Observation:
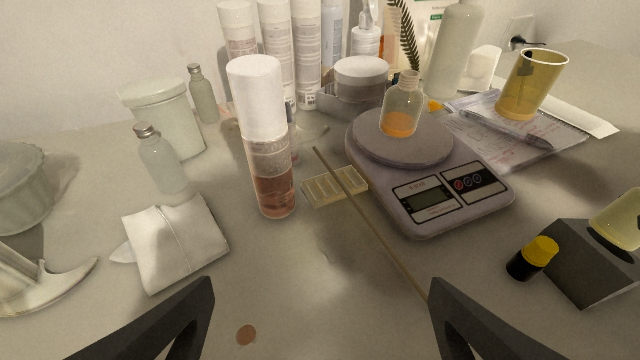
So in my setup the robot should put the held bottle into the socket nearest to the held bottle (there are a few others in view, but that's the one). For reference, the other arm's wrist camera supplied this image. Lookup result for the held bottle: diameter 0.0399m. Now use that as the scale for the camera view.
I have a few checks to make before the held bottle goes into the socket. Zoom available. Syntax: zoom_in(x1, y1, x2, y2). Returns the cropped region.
zoom_in(540, 190, 640, 290)
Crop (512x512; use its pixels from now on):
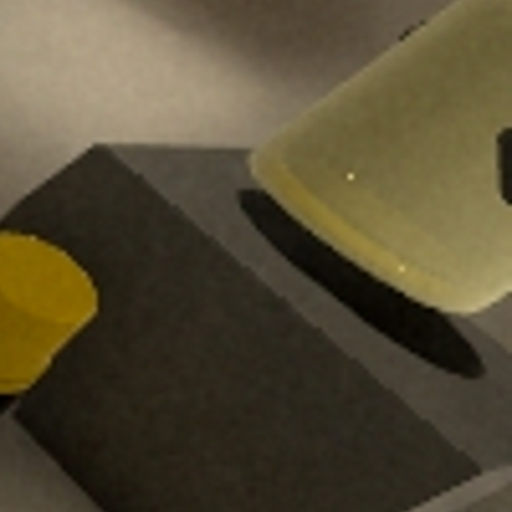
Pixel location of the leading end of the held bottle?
(350, 233)
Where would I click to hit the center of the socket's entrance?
(356, 278)
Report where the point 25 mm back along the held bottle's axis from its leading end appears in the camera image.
(479, 147)
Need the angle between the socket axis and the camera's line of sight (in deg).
76.6 degrees
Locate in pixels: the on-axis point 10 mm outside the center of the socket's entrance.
(408, 246)
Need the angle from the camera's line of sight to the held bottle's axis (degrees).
78.1 degrees
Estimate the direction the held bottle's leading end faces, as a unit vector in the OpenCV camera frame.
[-0.38, 0.75, 0.55]
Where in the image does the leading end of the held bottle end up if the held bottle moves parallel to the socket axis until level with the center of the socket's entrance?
(324, 250)
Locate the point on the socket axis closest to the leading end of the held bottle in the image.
(383, 262)
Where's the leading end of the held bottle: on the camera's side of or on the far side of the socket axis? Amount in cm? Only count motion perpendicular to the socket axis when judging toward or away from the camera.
Unclear from this view: probably between 0.10 cm to the camera's side and 1.50 cm to the far side. A closer look or another angle would help.
